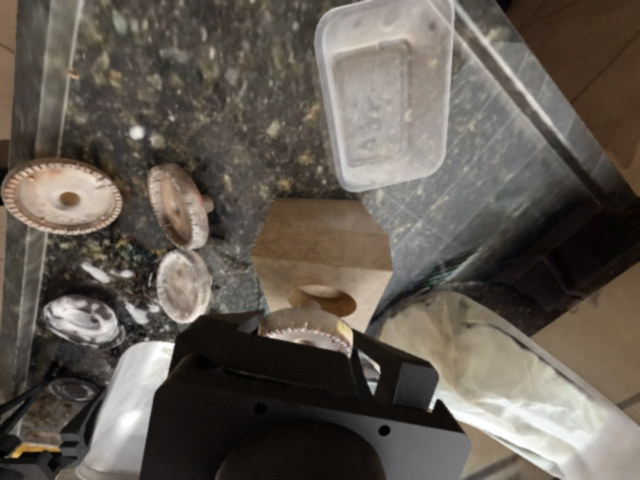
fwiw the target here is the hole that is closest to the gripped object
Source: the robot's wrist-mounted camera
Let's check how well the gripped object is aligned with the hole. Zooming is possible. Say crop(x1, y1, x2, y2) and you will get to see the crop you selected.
crop(210, 210, 380, 380)
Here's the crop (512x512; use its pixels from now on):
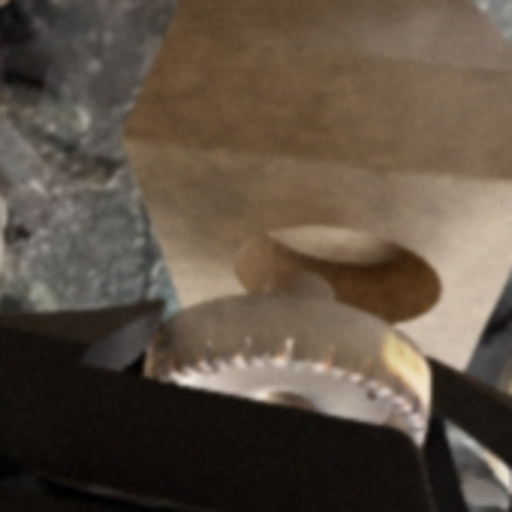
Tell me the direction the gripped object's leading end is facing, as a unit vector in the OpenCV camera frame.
[0.07, -0.63, 0.77]
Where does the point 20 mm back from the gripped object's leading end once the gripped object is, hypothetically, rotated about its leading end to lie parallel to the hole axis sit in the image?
(287, 362)
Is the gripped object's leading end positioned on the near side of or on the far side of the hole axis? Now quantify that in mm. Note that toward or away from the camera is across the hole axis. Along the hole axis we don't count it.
near side, 4.5 mm
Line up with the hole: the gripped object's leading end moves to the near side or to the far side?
far side
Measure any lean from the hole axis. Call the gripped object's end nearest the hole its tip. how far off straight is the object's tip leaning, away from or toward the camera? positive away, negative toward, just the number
+8°
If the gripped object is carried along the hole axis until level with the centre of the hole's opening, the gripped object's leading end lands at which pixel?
(302, 270)
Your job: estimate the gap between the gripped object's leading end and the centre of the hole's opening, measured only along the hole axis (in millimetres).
5.9 mm
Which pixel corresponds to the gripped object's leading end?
(299, 289)
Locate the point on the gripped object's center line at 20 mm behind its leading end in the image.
(291, 357)
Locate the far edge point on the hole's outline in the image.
(328, 324)
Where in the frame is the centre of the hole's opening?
(336, 282)
